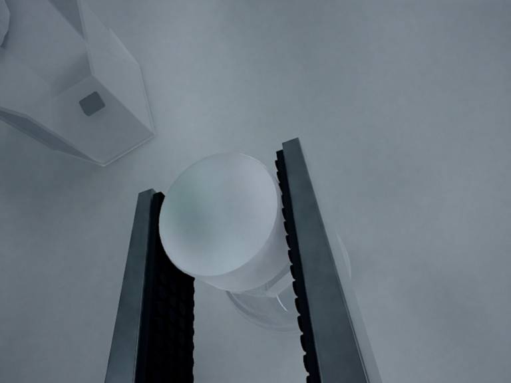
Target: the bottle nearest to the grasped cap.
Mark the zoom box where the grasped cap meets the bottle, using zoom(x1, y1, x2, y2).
zoom(130, 150, 340, 360)
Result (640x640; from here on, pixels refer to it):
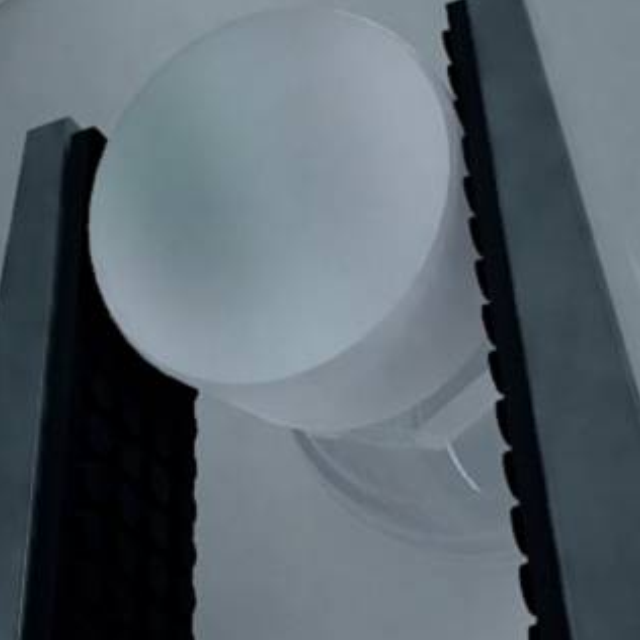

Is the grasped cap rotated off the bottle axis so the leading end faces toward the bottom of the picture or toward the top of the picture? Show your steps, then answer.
Leading end at (347, 253)
10 mm back along its center line: (303, 219)
If it were straight, that would be at (325, 235)
The difference has a component of 17.5 px toward the top of the picture
At about 11.55 px/mm, that's 17.5 / 11.55 = 1.5 mm
Its rear end leans asin(1.5 / 10) = 9° that way, so its leading end points toward the bottom of the picture
Answer: down

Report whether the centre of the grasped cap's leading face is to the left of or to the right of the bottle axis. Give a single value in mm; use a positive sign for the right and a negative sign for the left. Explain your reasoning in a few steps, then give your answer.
Leading end at (347, 253), bottle at (376, 303)
Gap along the axis ≈ 5.3 mm
Pushed straight on, it lands at (357, 262)
Its miss has a component of 18.9 px to the left
Scale that way ≈ 10.33 px/mm
Offset = 18.9 / 10.33 = 1.8 mm
Answer: -1.8

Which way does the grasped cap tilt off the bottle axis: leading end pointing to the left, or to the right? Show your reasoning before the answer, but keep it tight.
Leading end at (347, 253)
10 mm back along its center line: (303, 219)
If it were straight, that would be at (325, 235)
The difference has a component of 22.8 px to the left
At about 11.43 px/mm, that's 22.8 / 11.43 = 2.0 mm
Its rear end leans asin(2.0 / 10) = 12° that way, so its leading end points to the right
Answer: right

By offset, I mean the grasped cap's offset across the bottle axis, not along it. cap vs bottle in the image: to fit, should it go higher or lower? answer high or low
low

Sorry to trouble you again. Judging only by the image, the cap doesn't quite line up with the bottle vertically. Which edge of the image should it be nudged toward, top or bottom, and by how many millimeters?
Bottom, 3.9 mm
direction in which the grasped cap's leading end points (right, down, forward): [0.35, 0.38, 0.86]
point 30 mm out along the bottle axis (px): (309, 252)
